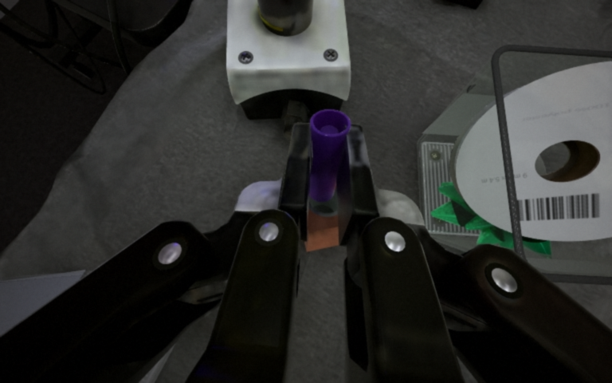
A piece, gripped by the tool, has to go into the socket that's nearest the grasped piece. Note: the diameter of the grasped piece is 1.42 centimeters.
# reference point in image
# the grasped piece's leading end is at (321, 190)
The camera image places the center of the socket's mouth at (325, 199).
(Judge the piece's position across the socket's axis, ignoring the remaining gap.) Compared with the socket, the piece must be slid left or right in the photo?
Right
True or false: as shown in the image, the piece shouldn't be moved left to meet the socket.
True
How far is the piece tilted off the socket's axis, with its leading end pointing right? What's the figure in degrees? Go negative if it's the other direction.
1
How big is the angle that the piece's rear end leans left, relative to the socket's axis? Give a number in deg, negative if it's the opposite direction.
1
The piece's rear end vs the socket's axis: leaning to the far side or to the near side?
near side
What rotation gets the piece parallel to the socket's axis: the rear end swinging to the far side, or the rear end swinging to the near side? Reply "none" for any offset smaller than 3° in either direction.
far side
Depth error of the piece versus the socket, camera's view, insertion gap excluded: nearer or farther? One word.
farther
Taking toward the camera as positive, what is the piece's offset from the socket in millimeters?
-2.1 mm
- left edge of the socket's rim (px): (309, 196)
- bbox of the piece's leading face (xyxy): [307, 179, 334, 202]
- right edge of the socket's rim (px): (341, 202)
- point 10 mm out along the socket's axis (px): (327, 187)
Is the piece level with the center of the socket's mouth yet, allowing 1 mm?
no
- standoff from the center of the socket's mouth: 4.3 mm
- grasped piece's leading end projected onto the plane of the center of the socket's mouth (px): (320, 195)
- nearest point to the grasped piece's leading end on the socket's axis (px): (326, 194)
